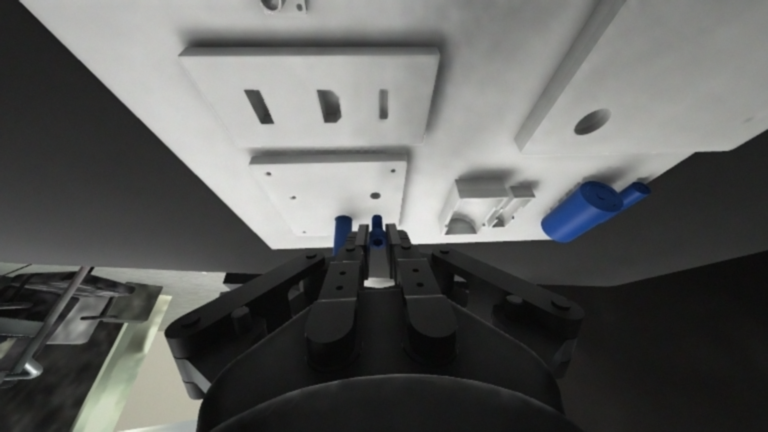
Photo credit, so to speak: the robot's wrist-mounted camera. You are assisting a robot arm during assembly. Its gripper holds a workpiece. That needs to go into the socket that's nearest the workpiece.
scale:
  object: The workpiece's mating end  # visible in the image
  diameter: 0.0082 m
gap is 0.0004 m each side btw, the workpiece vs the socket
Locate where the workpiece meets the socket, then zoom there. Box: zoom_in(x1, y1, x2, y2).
zoom_in(340, 180, 440, 280)
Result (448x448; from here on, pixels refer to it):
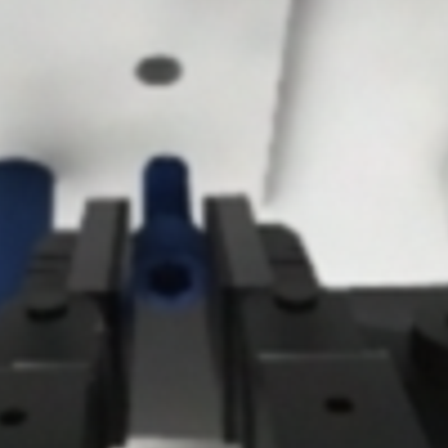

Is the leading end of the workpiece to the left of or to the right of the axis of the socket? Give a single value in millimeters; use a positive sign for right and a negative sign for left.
+0.5

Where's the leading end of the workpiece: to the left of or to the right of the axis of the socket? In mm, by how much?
right, 0.5 mm

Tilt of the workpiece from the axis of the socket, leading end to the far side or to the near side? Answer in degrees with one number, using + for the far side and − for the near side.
+23

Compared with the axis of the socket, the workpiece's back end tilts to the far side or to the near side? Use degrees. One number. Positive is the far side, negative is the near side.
-23

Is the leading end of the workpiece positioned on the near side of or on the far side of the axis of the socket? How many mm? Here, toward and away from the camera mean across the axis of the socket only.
near side, 0.1 mm

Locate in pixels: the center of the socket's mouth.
(159, 71)

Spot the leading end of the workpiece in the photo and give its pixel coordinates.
(165, 171)

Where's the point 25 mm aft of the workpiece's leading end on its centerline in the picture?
(168, 265)

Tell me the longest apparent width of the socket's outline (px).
48 px

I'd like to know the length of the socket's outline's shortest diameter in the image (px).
29 px

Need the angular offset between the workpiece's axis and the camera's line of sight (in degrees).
36 degrees

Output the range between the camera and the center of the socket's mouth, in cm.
19.0 cm

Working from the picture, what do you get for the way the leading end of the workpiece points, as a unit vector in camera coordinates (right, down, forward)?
[-0.05, -0.58, 0.81]

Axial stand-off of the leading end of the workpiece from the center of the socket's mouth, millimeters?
22.3 mm

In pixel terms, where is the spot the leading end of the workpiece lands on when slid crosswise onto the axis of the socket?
(162, 172)

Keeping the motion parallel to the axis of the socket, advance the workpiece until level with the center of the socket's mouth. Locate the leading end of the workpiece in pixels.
(162, 70)

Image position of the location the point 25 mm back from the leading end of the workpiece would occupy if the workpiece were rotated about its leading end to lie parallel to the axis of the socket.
(169, 302)
